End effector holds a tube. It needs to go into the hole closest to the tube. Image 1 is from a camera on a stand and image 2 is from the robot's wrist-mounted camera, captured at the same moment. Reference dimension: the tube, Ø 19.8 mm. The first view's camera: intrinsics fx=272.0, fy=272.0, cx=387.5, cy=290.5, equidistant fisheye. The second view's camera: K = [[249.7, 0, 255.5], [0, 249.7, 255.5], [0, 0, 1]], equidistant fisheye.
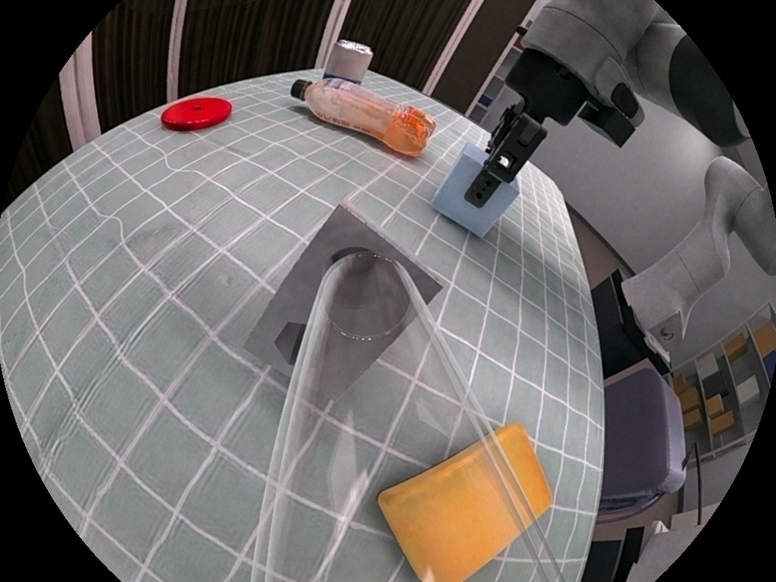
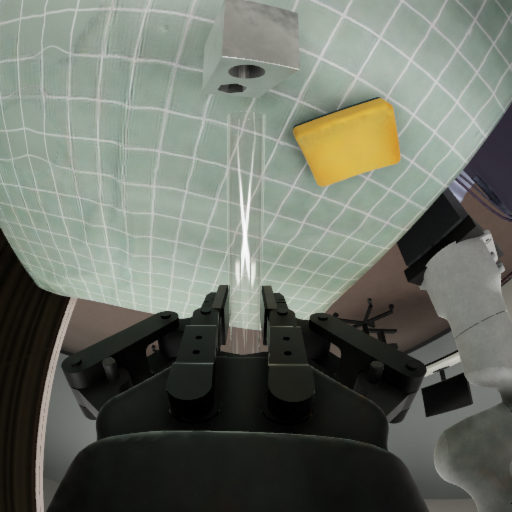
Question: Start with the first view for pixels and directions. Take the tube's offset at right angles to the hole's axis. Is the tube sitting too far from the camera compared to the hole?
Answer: No
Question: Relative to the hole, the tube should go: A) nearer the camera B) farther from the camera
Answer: B
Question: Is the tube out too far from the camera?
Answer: No
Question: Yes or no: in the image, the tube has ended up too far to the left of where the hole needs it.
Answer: No
